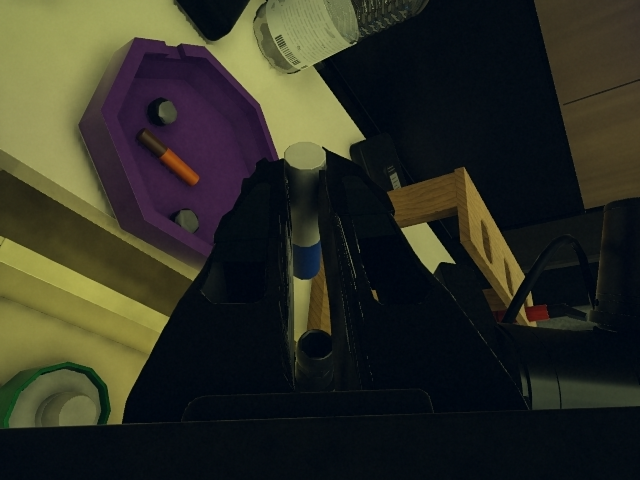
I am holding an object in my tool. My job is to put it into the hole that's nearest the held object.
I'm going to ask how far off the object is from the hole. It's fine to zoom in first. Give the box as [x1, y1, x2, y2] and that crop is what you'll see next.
[160, 140, 460, 440]
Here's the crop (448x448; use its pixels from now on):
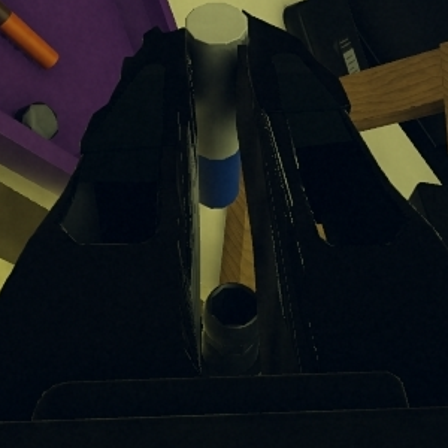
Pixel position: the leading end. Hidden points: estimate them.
(216, 192)
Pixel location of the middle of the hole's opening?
(233, 304)
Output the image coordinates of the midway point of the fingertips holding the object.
(212, 27)
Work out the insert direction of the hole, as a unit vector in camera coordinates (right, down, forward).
[-0.04, 0.74, 0.67]
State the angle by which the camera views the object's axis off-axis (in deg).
33°
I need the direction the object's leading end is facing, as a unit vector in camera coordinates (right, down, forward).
[-0.03, 0.59, 0.80]
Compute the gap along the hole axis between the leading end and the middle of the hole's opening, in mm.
34.9 mm
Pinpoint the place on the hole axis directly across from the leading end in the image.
(240, 199)
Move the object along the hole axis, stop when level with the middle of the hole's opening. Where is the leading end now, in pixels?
(213, 296)
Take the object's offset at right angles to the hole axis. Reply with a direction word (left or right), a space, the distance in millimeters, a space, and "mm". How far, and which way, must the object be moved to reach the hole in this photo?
right 4.7 mm
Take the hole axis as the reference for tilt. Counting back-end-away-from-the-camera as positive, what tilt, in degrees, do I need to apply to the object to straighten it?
11 degrees
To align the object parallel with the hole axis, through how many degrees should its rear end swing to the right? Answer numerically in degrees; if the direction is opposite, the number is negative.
+1
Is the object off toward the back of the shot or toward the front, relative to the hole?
Toward the back
